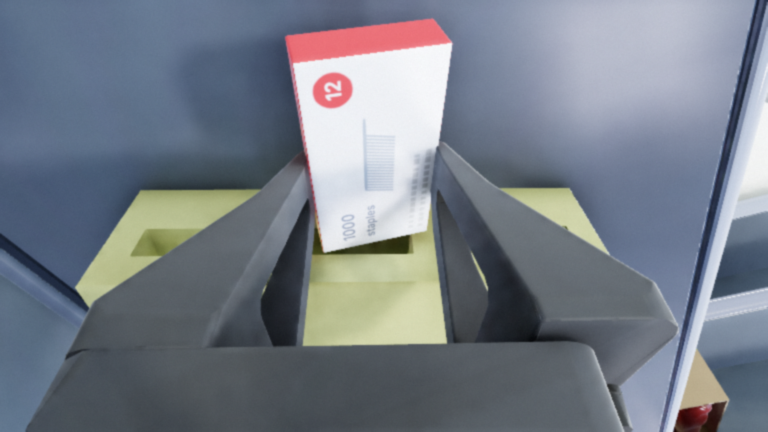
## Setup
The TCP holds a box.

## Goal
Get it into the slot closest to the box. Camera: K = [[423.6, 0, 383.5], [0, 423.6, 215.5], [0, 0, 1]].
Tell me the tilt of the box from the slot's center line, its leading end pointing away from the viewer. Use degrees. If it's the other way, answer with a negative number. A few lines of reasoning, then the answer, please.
If it were straight, the box would be seen about 48° from end-on
It's seen about 39° from end-on
Its rear end leans 48 - 39 = 9° toward the viewer, so its leading end points away from the viewer
So: +9
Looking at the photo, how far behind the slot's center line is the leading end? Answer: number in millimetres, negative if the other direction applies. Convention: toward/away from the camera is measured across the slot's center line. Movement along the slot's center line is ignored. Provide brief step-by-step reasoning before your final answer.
Leading end at [371, 228], slot at [359, 240]
Gap along the axis ≈ 3.6 mm
Pushed straight in, it lands at [371, 235]
Its miss has a component of 4.5 px away from the viewer
Scale that way ≈ 1.97 px/mm
Offset = 4.5 / 1.97 = 2.3 mm
So: +2.3
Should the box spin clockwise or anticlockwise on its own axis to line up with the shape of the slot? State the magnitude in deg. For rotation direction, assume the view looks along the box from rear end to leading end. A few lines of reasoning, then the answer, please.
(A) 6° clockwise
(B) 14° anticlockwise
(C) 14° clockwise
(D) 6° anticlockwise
Across its leading end, its midline runs from [319, 238] to [421, 217]
Matched to the slot, that would run from [319, 228] to [423, 227]
So it's rolled about 14° anticlockwise
So: C
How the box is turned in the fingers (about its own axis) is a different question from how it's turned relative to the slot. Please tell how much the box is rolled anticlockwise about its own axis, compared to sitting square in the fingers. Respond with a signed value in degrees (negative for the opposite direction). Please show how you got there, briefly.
Across its leading end, its midline runs from [319, 238] to [421, 217]
Square in the fingers, that would run from [319, 228] to [423, 227]
So it's rolled about 14° anticlockwise
So: +14
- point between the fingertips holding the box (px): [372, 162]
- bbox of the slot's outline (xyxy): [303, 226, 413, 254]
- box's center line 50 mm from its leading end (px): [369, 104]
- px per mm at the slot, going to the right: 2.9
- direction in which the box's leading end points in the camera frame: [-0.01, 0.66, 0.75]
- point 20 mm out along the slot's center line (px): [358, 194]
